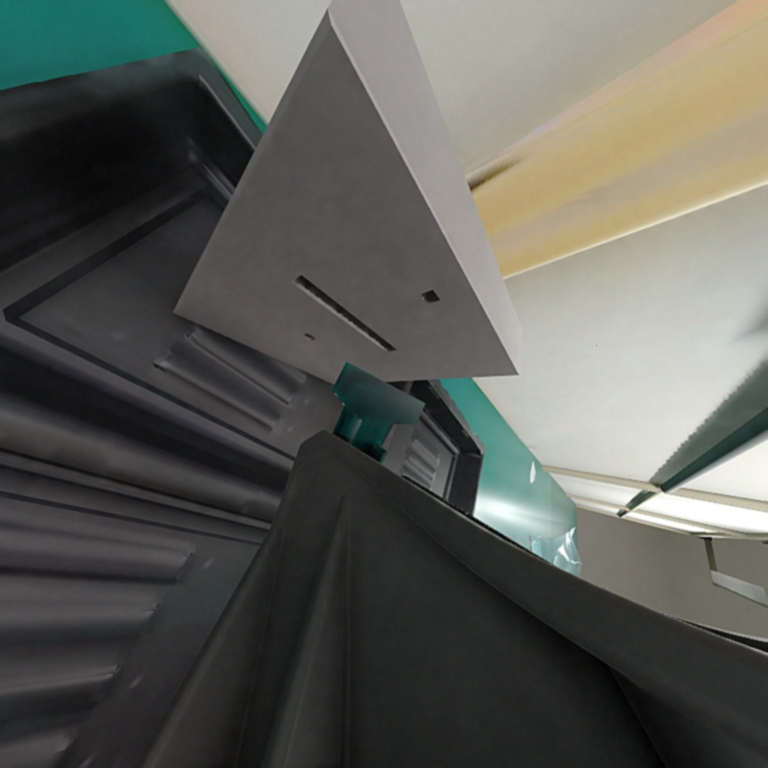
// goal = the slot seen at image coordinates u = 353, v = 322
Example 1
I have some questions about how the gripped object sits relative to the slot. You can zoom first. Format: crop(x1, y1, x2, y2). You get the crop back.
crop(220, 230, 510, 520)
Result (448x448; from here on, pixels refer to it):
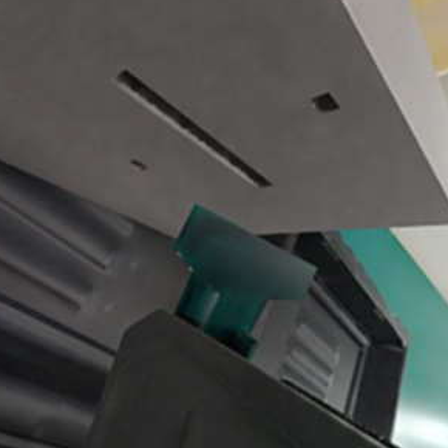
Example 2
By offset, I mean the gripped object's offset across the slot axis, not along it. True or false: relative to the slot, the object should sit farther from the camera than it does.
False
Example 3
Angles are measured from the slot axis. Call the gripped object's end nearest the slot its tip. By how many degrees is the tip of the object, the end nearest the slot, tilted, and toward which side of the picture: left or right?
12.0° to the right
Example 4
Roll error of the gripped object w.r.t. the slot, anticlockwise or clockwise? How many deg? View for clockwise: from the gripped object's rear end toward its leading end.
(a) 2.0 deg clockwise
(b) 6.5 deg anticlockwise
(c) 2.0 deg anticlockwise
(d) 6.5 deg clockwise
b
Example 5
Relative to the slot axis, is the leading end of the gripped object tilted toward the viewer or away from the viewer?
Toward
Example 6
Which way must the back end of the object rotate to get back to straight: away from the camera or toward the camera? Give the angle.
Toward the camera, 18.3°
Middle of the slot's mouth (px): (206, 142)
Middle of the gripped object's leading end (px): (266, 238)
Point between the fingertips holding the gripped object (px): (216, 356)
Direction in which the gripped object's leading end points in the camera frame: [0.44, -0.90, -0.01]
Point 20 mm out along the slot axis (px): (186, 209)
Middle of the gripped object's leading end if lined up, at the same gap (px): (186, 211)
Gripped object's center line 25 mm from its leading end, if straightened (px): (246, 329)
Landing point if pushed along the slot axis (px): (279, 173)
